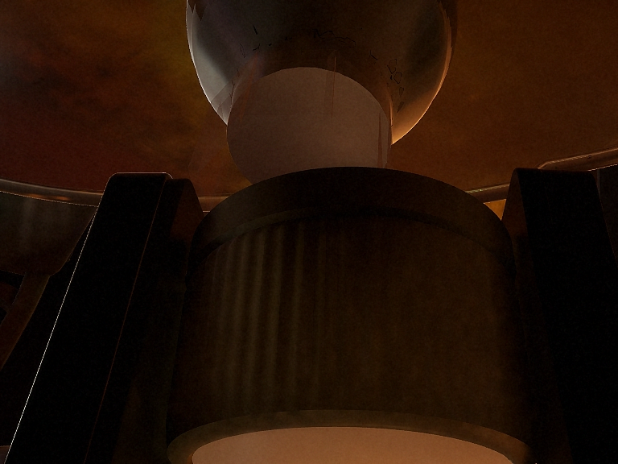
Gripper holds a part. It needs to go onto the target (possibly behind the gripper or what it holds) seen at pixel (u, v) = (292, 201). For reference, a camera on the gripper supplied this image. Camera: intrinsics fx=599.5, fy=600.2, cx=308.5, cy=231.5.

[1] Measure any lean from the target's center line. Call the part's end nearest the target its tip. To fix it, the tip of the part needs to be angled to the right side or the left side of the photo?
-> It needs to be angled to the right side.

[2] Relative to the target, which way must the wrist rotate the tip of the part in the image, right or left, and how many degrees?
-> Right, 2 degrees

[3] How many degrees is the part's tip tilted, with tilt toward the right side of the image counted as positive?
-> -2°

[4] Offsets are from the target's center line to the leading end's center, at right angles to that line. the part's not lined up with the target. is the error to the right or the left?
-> to the right

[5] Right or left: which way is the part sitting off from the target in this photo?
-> right

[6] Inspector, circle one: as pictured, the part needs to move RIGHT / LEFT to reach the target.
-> Left

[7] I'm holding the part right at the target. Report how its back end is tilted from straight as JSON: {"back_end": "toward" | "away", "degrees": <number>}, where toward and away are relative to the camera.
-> {"back_end": "away", "degrees": 12}

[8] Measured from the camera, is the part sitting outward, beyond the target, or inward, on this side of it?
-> Inward

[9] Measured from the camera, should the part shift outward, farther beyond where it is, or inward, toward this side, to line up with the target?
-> Outward

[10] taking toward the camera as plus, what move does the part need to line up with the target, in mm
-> -5.8 mm
